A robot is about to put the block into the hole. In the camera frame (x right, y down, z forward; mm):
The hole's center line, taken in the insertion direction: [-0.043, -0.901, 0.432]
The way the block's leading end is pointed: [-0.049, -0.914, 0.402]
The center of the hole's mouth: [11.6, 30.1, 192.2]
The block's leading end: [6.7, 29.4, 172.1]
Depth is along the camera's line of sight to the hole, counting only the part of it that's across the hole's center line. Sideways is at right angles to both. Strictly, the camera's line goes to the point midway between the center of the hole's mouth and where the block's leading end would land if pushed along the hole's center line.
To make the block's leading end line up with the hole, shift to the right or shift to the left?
right

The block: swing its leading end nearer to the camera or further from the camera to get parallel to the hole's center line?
further

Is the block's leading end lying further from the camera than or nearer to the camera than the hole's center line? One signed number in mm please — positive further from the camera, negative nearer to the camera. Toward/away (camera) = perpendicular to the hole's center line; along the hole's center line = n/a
-18.7

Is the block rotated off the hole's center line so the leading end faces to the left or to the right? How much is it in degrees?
0 degrees
